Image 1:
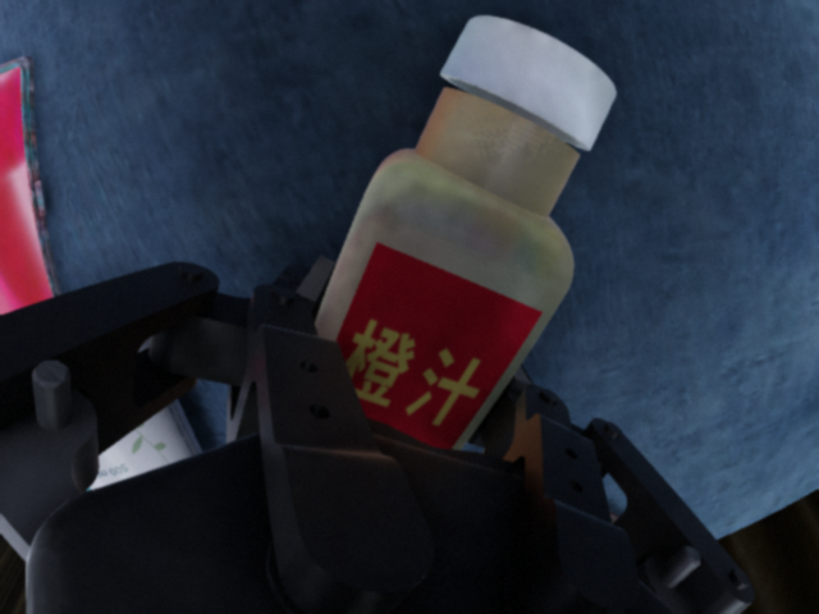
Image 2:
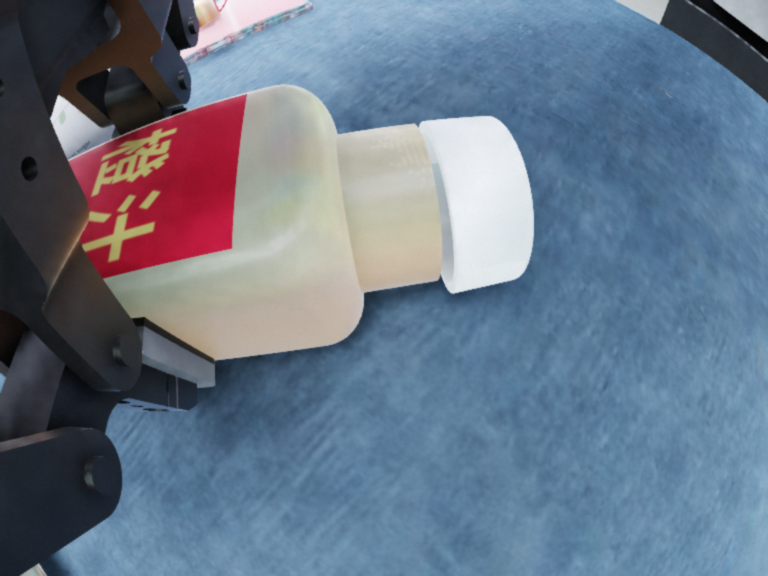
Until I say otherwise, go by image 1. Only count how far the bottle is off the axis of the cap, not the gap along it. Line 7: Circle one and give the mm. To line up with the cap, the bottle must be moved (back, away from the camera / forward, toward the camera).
Back, away from the camera, 3 mm

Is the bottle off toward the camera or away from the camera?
toward the camera

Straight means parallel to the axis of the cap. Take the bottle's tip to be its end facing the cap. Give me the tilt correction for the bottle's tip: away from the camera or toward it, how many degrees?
Toward the camera, 2.8°

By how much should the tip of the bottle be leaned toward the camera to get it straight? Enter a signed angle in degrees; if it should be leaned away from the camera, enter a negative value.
2.8°
